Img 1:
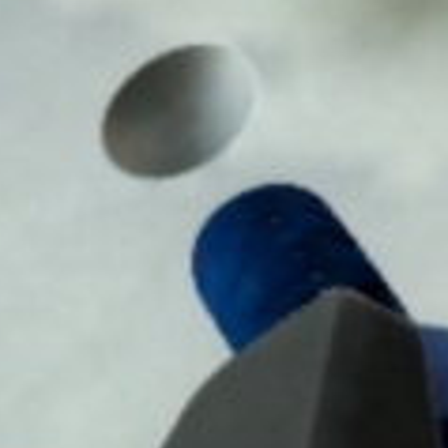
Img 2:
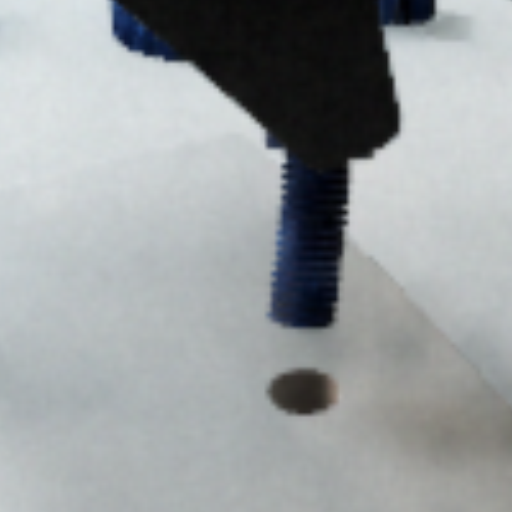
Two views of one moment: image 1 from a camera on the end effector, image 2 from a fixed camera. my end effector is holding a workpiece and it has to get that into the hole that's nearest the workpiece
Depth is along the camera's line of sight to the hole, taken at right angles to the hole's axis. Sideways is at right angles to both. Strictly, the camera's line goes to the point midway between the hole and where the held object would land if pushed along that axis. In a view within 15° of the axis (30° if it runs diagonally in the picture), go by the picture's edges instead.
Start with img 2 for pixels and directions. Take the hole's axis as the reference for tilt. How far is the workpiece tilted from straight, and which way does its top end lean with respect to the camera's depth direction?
19 degrees, top end away from the camera
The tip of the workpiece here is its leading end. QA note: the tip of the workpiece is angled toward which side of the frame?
Left
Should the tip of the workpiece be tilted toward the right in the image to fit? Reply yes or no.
yes
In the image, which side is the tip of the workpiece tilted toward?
Left
